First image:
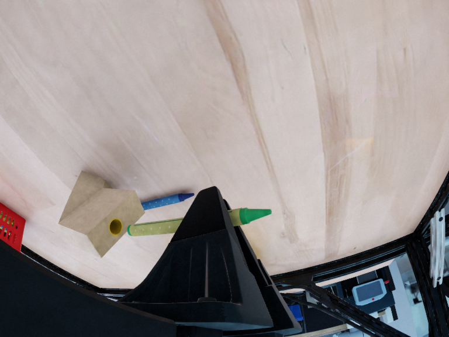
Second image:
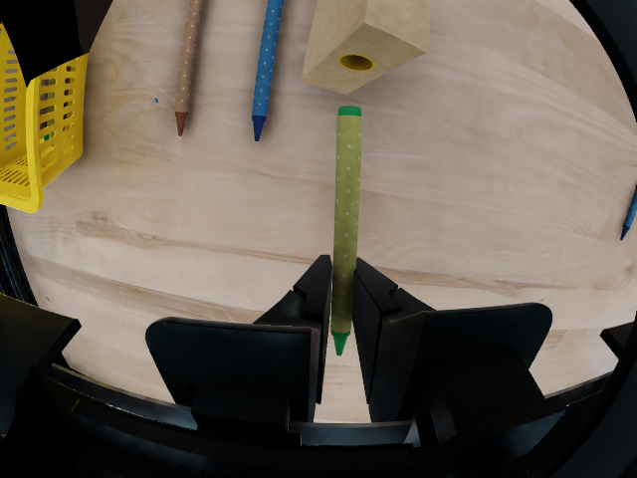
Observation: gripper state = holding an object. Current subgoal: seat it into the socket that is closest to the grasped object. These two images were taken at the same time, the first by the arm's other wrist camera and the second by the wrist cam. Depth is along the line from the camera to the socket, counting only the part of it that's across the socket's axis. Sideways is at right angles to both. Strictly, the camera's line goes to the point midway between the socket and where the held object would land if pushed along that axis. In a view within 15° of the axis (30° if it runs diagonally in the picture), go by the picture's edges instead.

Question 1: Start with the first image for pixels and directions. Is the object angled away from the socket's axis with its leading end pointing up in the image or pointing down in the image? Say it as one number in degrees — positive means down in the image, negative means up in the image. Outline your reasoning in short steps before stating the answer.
Leading end at [131, 230]
50 mm back along its center line: [193, 223]
If it were straight, that would be at [195, 243]
The difference has a component of 18.7 px up in the image
At about 1.89 px/mm, that's 18.7 / 1.89 = 9.9 mm
Its tail end leans asin(9.9 / 50) = 11° that way, so its leading end points down in the image
So: 11

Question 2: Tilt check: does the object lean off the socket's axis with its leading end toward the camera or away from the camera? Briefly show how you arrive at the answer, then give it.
Leading end at [131, 230]
50 mm back along its center line: [193, 223]
If it were straight, that would be at [195, 243]
The difference has a component of 3.9 px toward the camera
At about 1.01 px/mm, that's 3.9 / 1.01 = 3.9 mm
Its tail end leans asin(3.9 / 50) = 4° that way, so its leading end points away from the camera
So: Away
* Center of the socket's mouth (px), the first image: [115, 226]
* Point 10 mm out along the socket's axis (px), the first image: [124, 229]
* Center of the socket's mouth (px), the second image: [356, 62]
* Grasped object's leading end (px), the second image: [349, 107]
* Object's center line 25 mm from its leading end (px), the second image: [347, 185]
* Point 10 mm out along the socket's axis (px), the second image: [352, 89]
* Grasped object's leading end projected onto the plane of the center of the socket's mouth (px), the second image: [356, 63]
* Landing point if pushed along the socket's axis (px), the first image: [115, 226]
